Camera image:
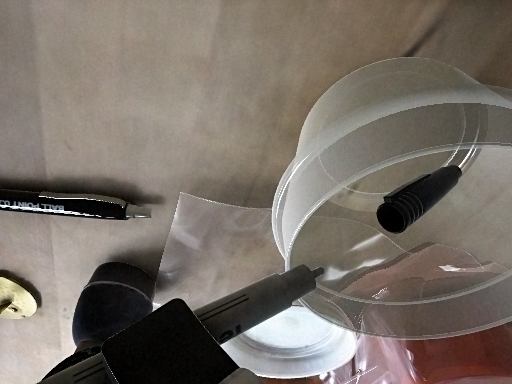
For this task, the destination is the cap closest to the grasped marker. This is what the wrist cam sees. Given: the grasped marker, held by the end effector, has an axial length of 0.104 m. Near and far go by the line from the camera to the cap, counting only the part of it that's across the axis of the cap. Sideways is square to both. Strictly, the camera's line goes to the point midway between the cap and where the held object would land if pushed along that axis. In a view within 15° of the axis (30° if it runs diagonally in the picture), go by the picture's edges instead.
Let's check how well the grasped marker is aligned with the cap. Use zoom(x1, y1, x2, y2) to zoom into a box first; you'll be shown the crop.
zoom(240, 164, 460, 384)
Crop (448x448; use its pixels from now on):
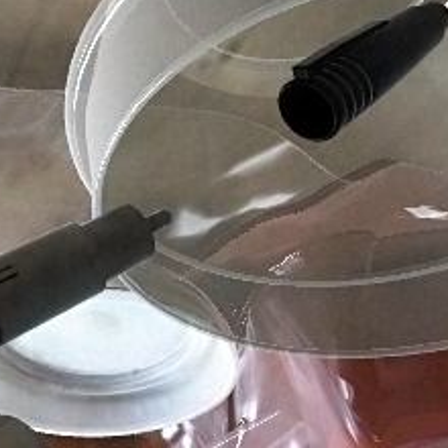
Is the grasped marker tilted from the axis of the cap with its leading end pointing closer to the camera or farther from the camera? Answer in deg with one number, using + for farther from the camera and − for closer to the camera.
-3
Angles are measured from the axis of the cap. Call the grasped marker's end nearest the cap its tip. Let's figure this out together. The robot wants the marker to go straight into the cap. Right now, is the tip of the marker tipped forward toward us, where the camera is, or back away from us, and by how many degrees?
Forward toward us, 3 degrees.
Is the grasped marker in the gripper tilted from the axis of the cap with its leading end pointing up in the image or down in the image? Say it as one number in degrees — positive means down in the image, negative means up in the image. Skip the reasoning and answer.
+8
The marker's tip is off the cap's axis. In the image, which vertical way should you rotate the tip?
Up
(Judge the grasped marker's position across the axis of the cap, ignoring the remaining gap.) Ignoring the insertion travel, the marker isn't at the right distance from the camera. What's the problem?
It's too far from the camera.
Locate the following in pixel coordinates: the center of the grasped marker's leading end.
[170, 214]
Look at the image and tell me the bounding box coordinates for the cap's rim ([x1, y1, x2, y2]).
[280, 84, 334, 139]
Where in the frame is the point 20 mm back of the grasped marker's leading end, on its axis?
[67, 265]
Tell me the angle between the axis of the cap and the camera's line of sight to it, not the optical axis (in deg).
42
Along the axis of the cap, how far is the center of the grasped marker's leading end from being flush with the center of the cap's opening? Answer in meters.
0.0357 m
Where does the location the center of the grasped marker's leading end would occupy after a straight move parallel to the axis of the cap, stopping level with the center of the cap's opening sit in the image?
[296, 121]
